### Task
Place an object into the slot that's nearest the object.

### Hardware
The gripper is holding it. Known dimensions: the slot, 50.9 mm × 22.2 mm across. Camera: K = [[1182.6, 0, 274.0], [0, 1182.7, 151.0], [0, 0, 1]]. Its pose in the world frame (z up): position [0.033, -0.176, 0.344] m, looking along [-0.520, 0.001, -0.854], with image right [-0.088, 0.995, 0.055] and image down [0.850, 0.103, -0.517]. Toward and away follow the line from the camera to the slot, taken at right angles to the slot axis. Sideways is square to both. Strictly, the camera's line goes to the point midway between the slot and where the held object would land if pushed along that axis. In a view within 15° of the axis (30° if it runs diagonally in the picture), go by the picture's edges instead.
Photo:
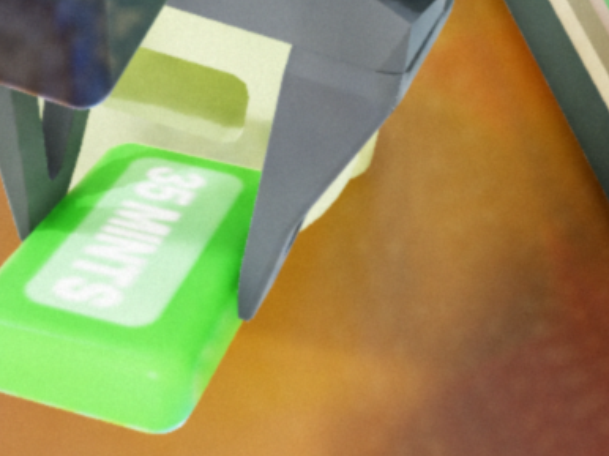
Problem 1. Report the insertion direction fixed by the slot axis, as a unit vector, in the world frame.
[-0.90, 0.21, -0.39]
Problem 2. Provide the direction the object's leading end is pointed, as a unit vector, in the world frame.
[-0.85, 0.25, -0.46]
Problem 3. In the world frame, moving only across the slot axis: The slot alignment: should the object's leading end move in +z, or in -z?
+z
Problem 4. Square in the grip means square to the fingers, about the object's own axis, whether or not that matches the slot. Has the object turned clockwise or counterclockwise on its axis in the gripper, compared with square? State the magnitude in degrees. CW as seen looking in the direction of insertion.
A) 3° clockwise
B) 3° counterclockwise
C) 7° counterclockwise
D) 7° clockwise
C
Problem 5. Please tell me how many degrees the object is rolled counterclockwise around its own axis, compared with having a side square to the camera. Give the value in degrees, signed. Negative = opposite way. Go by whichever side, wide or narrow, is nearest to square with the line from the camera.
+28
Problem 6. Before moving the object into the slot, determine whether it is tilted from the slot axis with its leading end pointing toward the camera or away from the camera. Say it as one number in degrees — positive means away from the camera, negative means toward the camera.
+3
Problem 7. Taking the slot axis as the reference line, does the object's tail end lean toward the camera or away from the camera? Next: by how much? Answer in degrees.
toward, 3°
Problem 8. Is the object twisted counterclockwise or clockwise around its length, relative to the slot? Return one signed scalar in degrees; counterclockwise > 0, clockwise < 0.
+7
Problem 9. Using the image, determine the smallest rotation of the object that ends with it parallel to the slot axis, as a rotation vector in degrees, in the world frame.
[0, 5, 3]
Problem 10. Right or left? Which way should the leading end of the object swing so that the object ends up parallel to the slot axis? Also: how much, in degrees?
left, 4°
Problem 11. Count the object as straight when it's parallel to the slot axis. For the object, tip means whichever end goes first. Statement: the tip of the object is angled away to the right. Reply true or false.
true
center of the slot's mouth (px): [155, 87]
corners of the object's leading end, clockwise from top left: [126, 136], [288, 172], [283, 232], [126, 195]
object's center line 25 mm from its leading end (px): [167, 235]
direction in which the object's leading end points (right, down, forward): [0.30, -0.46, 0.84]
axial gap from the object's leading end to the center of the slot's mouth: 24.0 mm
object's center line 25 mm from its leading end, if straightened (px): [171, 243]
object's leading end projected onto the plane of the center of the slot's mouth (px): [232, 134]
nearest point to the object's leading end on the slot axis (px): [122, 134]
